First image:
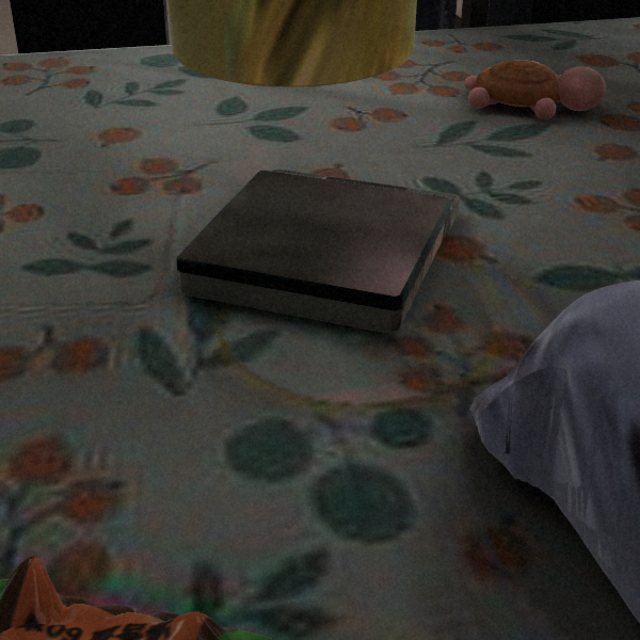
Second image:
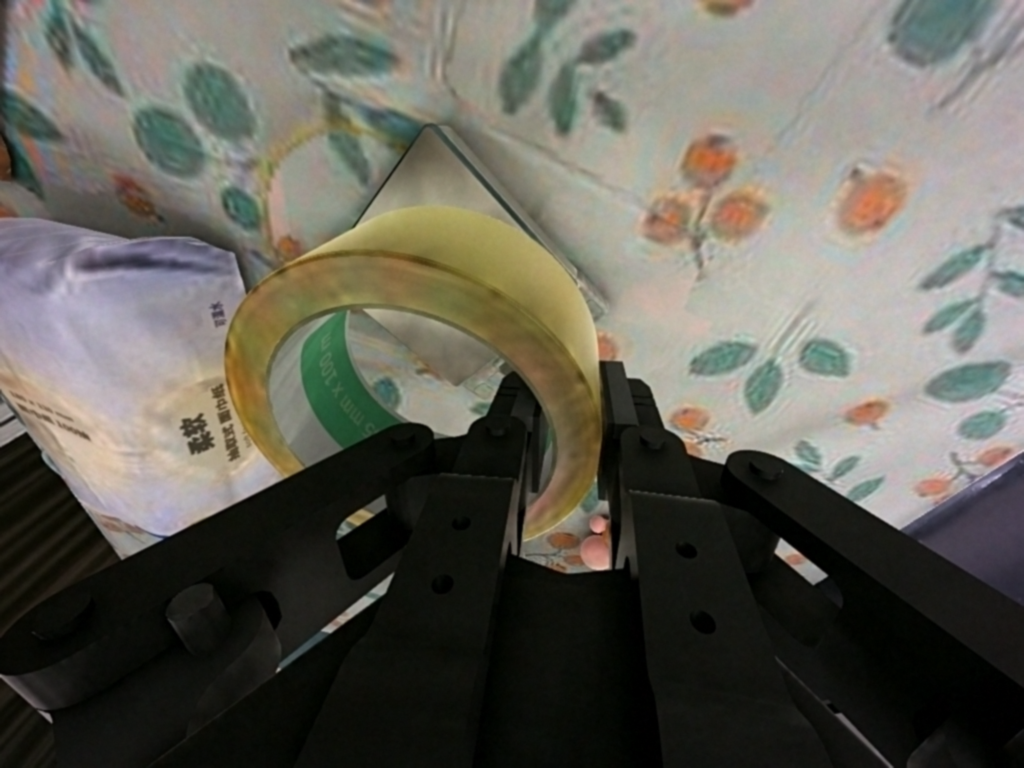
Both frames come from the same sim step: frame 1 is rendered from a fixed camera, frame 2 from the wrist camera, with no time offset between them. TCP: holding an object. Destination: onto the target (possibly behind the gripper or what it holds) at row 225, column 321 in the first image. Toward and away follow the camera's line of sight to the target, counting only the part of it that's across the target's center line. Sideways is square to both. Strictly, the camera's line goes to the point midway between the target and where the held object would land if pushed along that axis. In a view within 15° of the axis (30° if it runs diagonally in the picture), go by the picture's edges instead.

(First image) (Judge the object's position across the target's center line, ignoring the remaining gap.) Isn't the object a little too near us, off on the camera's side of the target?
No

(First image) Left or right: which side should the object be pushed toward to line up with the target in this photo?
right

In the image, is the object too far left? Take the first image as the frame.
Yes
